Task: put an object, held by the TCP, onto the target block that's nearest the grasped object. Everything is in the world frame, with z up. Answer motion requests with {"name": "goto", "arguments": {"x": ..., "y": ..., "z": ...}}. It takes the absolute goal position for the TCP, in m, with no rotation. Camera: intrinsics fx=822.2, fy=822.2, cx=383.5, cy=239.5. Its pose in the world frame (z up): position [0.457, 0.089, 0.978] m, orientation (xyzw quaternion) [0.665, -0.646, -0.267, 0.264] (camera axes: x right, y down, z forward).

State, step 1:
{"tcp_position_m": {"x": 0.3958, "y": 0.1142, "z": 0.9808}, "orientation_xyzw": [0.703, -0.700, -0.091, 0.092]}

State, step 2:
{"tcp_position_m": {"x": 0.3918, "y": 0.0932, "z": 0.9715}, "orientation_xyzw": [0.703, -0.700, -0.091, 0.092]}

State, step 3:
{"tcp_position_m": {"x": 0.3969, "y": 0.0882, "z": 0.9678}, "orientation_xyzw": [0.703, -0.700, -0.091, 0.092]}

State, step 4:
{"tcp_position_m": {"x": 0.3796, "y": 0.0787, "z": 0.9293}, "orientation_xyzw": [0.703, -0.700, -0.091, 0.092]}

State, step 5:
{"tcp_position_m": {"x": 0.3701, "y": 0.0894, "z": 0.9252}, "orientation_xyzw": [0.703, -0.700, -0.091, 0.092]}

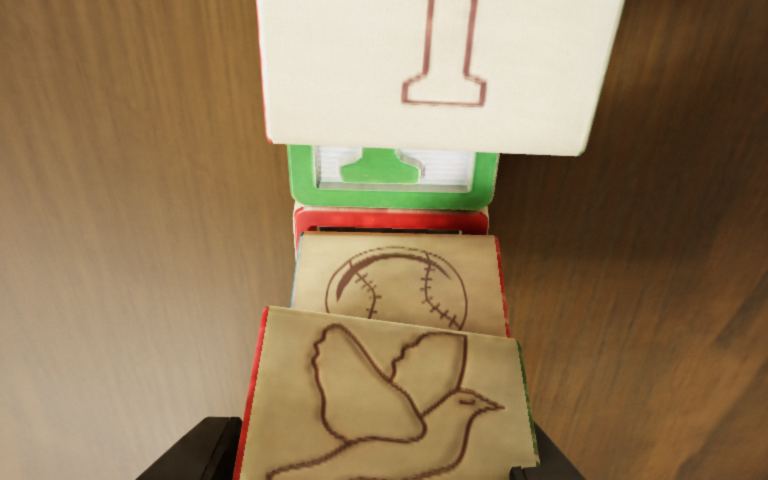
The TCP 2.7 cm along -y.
{"name": "goto", "arguments": {"x": 0.3701, "y": 0.0624, "z": 0.9252}}

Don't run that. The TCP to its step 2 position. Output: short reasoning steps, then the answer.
Now at {"x": 0.3701, "y": 0.0894, "z": 0.9252}
Move by {"x": 0.0217, "y": 0.0038, "z": 0.0463}
x: 0.3701 + 0.0217 = 0.3918
y: 0.0894 + 0.0038 = 0.0932
z: 0.9252 + 0.0463 = 0.9715
=> {"name": "goto", "arguments": {"x": 0.3918, "y": 0.0932, "z": 0.9715}}
